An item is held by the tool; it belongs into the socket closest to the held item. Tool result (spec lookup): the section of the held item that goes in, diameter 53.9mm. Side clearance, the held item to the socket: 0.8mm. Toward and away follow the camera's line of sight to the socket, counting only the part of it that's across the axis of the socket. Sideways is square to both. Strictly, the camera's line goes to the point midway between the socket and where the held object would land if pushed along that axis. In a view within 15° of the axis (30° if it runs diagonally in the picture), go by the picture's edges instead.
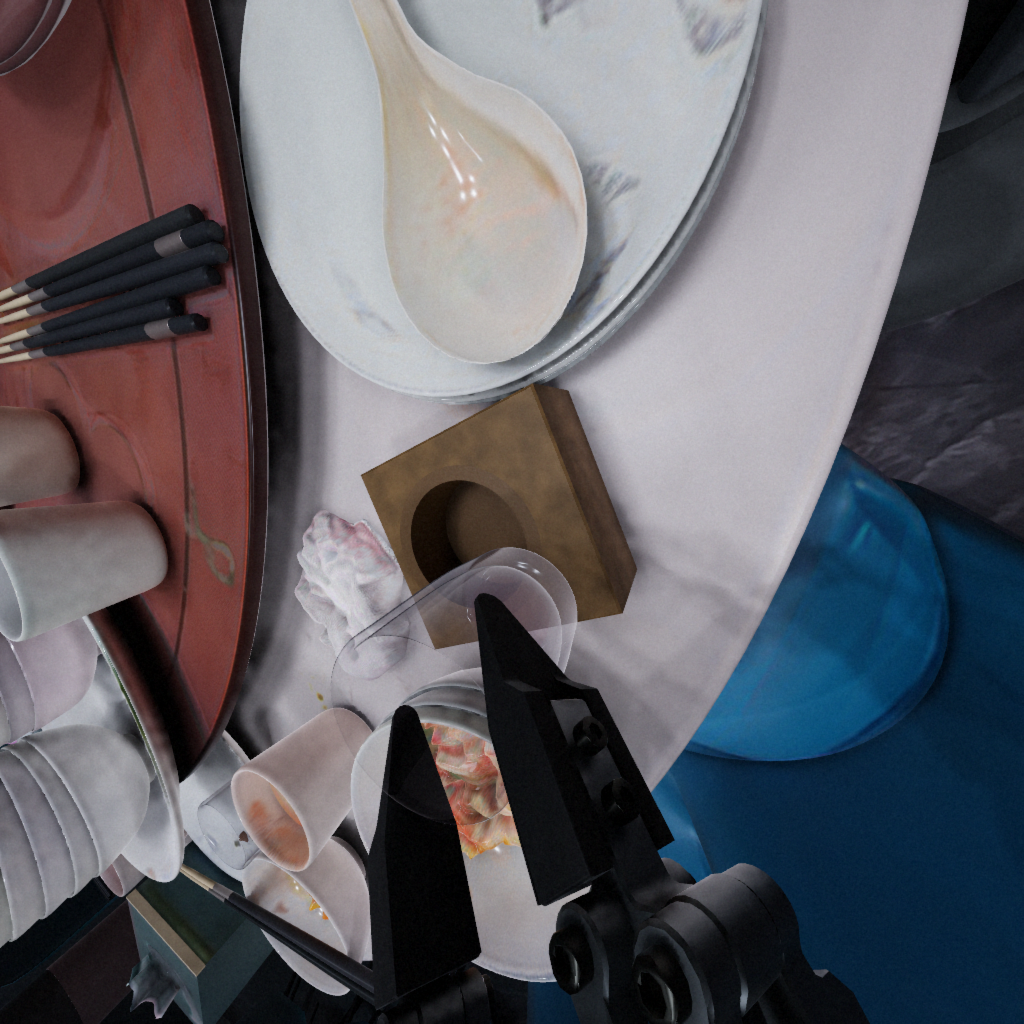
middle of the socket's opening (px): (465, 546)
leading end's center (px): (518, 604)
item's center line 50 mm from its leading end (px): (454, 682)
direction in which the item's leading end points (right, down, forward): [0.38, -0.23, 0.89]
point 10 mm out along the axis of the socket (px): (452, 554)
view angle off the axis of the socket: 36 deg
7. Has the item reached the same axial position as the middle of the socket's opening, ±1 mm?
yes
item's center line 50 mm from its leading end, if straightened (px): (450, 679)
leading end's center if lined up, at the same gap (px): (464, 547)
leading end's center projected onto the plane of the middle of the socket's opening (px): (518, 603)
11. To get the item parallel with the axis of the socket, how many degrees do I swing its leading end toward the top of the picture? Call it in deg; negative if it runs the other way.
-1
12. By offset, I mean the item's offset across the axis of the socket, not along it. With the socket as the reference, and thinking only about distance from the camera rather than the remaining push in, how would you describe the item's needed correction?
Further from the camera
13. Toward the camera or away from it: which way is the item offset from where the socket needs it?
Toward
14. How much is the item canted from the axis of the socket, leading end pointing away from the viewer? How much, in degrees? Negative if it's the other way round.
+1
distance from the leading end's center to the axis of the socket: 0.0319 m
